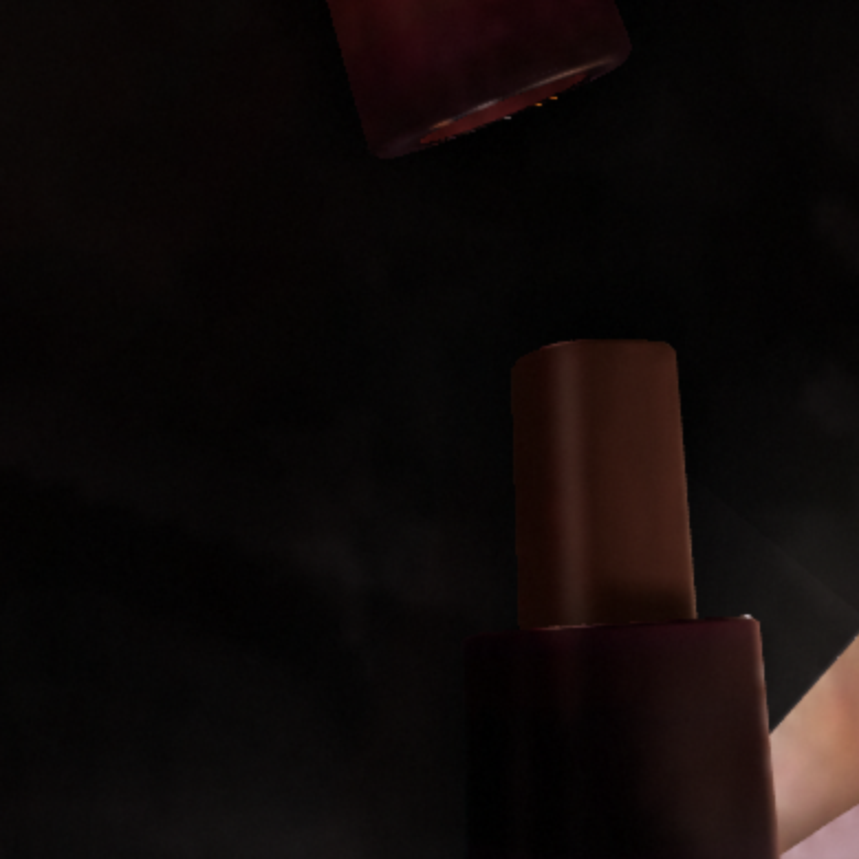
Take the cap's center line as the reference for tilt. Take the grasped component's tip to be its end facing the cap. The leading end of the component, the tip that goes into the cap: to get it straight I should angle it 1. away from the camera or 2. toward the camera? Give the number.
2
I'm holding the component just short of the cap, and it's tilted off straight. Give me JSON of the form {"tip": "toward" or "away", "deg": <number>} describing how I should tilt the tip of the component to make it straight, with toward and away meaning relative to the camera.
{"tip": "toward", "deg": 17}
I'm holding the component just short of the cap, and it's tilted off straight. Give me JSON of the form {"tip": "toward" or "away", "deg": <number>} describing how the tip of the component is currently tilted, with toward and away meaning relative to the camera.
{"tip": "away", "deg": 17}
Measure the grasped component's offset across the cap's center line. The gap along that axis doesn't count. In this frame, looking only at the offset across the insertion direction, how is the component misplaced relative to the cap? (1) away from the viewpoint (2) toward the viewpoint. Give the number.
2
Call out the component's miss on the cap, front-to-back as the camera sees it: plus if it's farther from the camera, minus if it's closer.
-3.3 mm
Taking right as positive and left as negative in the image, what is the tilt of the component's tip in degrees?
15°
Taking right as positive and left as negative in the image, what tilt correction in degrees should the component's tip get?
-15°
